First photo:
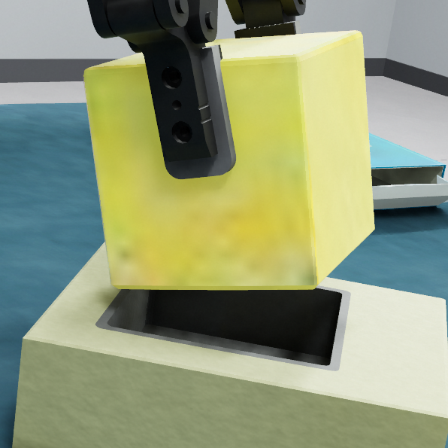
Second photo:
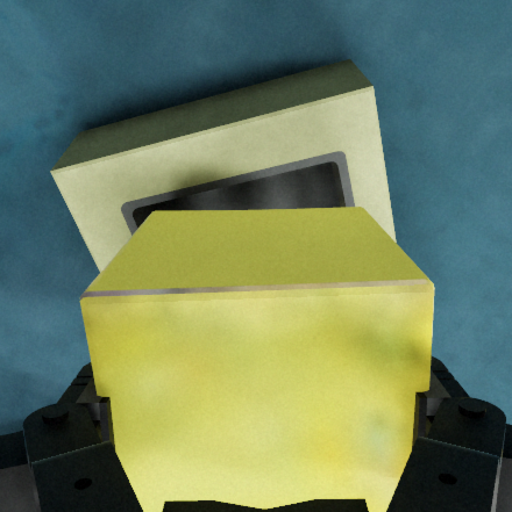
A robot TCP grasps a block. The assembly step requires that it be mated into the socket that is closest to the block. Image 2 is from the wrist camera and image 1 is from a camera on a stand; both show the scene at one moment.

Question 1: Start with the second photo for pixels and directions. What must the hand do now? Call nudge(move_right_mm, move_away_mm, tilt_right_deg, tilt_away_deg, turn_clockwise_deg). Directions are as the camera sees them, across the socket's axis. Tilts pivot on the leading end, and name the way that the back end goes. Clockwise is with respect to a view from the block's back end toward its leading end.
nudge(0.1, -3.1, 1, 15, -13)
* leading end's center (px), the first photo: [249, 260]
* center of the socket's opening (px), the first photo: [233, 307]
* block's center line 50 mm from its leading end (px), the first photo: [233, 112]
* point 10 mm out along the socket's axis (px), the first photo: [237, 280]
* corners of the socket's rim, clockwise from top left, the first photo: [152, 257], [343, 292], [329, 367], [105, 325]
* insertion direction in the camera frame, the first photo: [-0.16, 0.93, 0.33]
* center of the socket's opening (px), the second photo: [257, 269]
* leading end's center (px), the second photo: [259, 305]
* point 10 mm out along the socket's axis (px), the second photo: [258, 284]
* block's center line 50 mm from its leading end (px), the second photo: [261, 383]
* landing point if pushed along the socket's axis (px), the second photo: [257, 275]
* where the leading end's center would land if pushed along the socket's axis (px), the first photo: [241, 310]
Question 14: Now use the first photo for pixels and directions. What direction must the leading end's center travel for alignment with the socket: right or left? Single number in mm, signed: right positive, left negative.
-2.9
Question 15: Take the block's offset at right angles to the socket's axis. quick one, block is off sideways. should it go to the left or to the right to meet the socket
to the left
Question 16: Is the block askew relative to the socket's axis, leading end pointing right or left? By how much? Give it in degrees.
right, 15°
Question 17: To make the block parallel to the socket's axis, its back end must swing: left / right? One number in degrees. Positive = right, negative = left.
15
